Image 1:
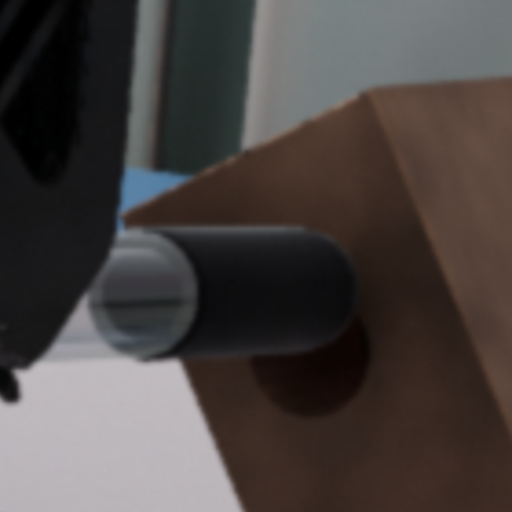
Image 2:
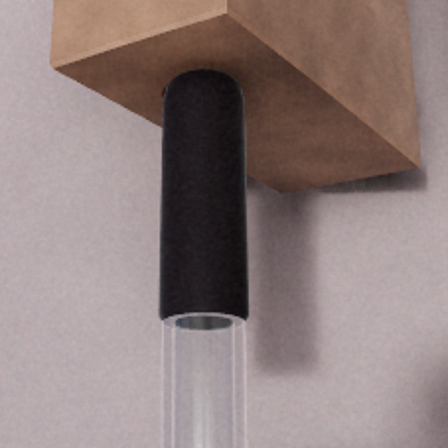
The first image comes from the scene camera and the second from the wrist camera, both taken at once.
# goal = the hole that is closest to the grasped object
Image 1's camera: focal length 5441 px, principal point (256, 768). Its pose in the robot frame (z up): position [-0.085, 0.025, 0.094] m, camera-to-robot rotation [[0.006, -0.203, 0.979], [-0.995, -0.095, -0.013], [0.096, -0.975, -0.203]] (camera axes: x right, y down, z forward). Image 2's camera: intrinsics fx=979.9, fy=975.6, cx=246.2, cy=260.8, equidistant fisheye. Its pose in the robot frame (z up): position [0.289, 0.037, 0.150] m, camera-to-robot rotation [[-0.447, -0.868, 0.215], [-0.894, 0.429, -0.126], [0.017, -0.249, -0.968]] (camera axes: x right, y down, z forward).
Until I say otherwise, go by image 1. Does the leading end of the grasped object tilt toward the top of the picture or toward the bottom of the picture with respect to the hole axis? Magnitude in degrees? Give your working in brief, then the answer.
Leading end at (310, 289)
30 mm back along its center line: (134, 294)
If it were straight, that would be at (134, 316)
The difference has a component of 21.7 px toward the top of the picture
At about 13.9 px/mm, that's 21.7 / 13.9 = 1.6 mm
Its rear end leans asin(1.6 / 30) = 3° that way, so its leading end points toward the bottom of the picture
Answer: Down, 3°

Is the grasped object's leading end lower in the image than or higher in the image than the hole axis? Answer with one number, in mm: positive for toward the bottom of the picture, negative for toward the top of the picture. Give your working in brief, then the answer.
Leading end at (310, 289), hole at (309, 351)
Gap along the axis ≈ 1.1 mm
Pushed straight in, it lands at (316, 288)
Its miss has a component of 60.8 px toward the top of the picture
Scale that way ≈ 12.96 px/mm
Offset = 60.8 / 12.96 = 4.7 mm
Answer: -4.7

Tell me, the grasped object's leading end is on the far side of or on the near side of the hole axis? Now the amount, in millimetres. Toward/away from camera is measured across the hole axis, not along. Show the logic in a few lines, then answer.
Image 1: leading end at (310, 289), hole at (309, 351)
Image 2: leading end at (203, 85), hole at (203, 93)
Let g be the gap along the axis, d the offset away from image 1's camera, and s the offset downward in image 1
s ≈ -4.7 mm
In image 1 it looks -0.9 mm out along the axis: 0.43 g + 0.9 d + 0.01 s = -0.9
In image 2 it looks -1.0 mm out along the axis: 0.91 g + 0.12 d + 0.39 s = -1.0
Solving: g = 1.1 mm, d = -1.5 mm
Answer: Near side, 1.5 mm

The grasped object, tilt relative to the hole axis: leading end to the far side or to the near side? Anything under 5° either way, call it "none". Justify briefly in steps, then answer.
If it were straight, the grasped object would be seen about 25° from end-on
It's seen about 25° from end-on
Its rear end leans 25 - 25 = 0°
Answer: none

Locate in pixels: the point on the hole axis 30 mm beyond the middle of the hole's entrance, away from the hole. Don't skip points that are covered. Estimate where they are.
(133, 382)

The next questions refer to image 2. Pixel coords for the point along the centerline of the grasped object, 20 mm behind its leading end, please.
(203, 246)

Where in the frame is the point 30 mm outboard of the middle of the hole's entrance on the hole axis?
(205, 335)

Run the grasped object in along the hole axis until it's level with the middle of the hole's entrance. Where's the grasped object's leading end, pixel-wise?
(203, 76)

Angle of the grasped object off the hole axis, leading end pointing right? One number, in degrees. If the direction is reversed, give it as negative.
0
